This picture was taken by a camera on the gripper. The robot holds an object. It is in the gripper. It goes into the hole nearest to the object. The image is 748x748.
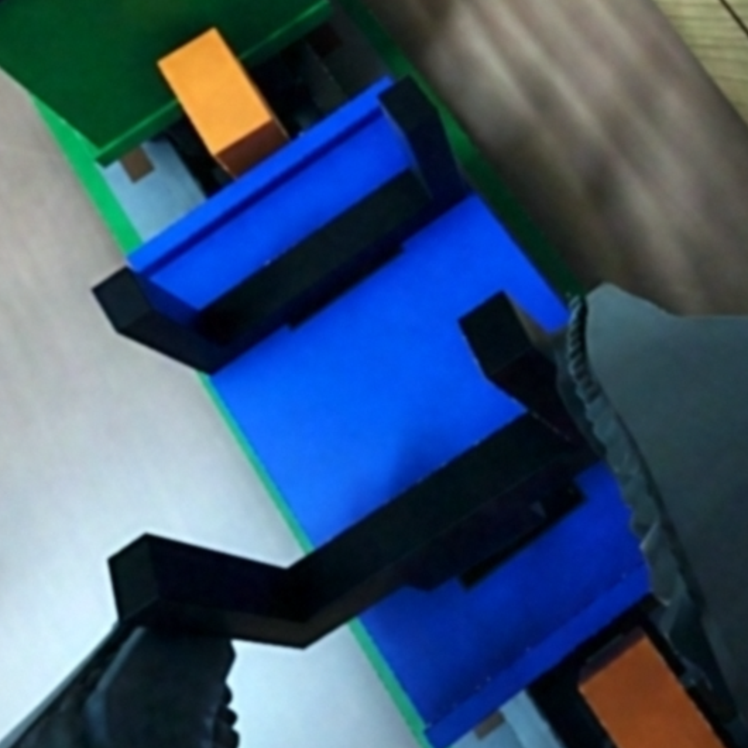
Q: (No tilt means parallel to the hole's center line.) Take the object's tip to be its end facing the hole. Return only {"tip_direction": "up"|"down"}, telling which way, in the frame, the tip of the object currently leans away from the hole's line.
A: {"tip_direction": "down"}
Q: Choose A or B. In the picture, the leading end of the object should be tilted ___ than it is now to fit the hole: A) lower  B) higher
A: B
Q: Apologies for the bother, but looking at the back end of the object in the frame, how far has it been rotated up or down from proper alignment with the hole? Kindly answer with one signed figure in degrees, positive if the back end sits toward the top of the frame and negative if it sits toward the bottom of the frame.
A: +9°
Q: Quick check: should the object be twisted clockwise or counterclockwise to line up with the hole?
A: counterclockwise
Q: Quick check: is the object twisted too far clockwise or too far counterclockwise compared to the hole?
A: clockwise
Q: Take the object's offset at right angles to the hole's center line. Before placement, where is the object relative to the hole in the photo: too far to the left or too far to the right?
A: It's too far to the left.
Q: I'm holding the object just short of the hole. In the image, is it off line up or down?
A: down
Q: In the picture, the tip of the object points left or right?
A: right
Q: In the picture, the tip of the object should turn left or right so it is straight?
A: left
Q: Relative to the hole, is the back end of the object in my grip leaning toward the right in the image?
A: No
